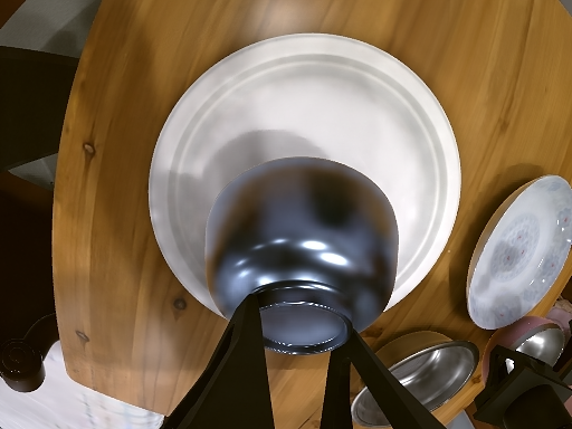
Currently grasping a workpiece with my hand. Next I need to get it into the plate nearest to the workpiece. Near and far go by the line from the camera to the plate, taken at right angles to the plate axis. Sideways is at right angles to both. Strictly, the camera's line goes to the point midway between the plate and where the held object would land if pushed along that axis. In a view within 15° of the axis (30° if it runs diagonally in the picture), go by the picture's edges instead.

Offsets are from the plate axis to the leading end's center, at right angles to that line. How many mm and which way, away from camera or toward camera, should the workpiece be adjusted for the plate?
2.2 mm toward the camera.
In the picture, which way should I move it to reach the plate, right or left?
right
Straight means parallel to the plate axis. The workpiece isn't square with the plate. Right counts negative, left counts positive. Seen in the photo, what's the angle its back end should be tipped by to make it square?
-15°
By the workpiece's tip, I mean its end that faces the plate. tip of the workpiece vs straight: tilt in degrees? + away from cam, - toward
-12°
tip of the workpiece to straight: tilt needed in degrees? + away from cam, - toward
+12°
